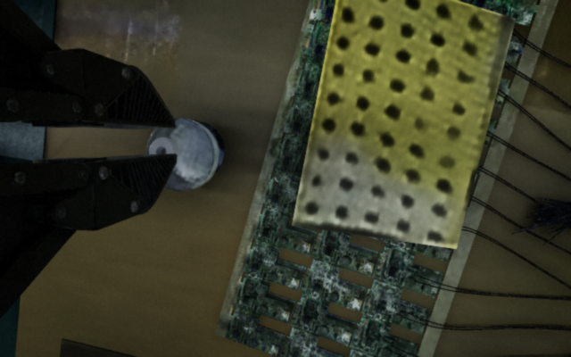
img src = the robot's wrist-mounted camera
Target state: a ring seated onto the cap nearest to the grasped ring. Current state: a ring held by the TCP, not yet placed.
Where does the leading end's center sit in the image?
[166, 152]
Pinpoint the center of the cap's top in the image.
[178, 155]
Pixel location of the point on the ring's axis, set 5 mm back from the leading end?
[161, 151]
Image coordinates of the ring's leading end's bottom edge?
[165, 167]
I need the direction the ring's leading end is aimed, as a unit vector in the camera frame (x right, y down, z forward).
[0.20, 0.03, 0.98]
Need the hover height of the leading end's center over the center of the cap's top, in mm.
31 mm
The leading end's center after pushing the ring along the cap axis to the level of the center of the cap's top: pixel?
[190, 153]
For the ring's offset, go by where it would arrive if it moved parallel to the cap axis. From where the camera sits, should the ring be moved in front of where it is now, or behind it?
behind
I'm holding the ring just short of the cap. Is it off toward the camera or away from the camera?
It's off toward the camera.
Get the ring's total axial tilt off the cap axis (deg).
5°
